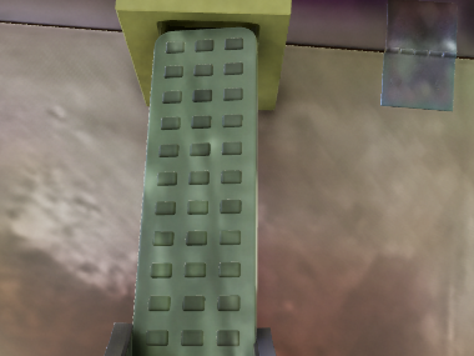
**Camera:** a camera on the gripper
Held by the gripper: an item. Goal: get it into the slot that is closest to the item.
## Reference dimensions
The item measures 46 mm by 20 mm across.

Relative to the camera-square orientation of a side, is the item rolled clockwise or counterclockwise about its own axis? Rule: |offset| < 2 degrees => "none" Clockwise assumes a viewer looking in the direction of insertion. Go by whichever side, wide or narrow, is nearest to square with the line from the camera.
counterclockwise
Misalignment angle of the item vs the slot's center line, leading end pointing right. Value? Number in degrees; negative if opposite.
-1
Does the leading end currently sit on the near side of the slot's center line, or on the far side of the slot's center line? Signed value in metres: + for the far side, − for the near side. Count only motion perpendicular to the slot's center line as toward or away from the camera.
0.0002
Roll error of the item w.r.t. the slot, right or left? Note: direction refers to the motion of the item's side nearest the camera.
left
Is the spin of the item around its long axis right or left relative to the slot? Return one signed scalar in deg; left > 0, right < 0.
5
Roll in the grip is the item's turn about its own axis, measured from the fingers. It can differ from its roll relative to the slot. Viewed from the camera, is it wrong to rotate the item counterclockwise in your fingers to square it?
Yes
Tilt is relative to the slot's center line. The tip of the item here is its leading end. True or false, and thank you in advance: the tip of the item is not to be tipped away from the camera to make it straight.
True
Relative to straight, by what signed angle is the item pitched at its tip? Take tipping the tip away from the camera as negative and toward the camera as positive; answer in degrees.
-8°
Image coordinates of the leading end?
(207, 42)
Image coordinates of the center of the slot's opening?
(208, 36)
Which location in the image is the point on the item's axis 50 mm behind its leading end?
(204, 136)
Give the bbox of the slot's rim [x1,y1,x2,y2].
[155, 19, 260, 52]
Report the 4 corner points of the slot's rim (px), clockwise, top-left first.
(155, 19), (260, 22), (258, 52), (161, 49)
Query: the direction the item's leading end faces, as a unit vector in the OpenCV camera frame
[0.02, -0.96, 0.29]
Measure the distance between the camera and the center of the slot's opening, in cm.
25.7 cm
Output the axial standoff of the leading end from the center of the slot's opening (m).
0.0031 m
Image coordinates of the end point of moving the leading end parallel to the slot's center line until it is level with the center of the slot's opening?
(208, 36)
